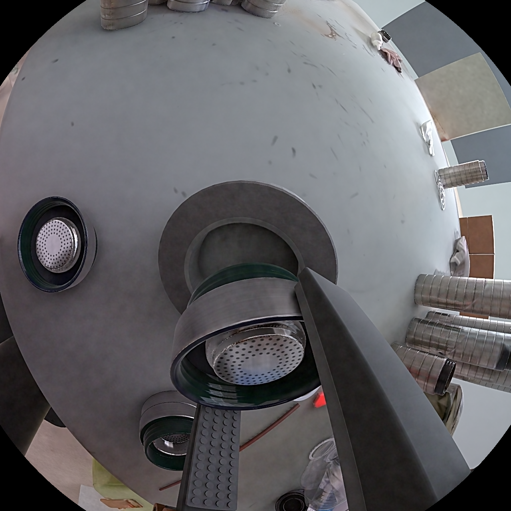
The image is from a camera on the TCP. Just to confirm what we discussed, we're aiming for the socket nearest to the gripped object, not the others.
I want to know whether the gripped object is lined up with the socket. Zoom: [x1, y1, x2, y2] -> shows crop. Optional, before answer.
[130, 170, 370, 410]
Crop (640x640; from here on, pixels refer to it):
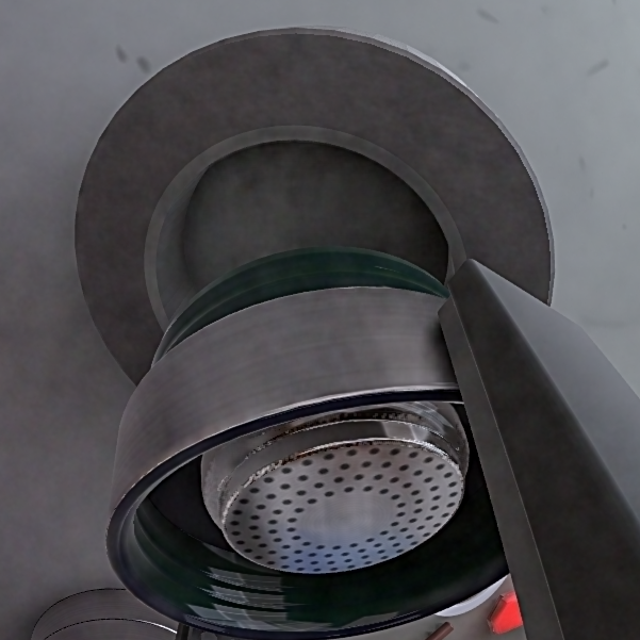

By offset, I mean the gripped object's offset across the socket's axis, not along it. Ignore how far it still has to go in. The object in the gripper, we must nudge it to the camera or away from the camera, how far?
To the camera, 9.6 mm.
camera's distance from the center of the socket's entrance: 11.2 cm

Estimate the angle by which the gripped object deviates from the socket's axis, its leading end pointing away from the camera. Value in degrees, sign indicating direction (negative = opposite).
-3

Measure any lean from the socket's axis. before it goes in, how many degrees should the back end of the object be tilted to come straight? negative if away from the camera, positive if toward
+3°
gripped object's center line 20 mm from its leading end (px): [335, 468]
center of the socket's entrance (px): [299, 292]
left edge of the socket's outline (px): [156, 250]
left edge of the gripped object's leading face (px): [154, 368]
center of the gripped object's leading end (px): [316, 383]
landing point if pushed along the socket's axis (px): [326, 340]

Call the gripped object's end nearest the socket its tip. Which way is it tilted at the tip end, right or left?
left

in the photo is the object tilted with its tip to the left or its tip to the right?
left
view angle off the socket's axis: 30°
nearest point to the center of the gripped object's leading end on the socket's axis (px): [286, 331]
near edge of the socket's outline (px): [338, 145]
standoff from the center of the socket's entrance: 14.8 mm
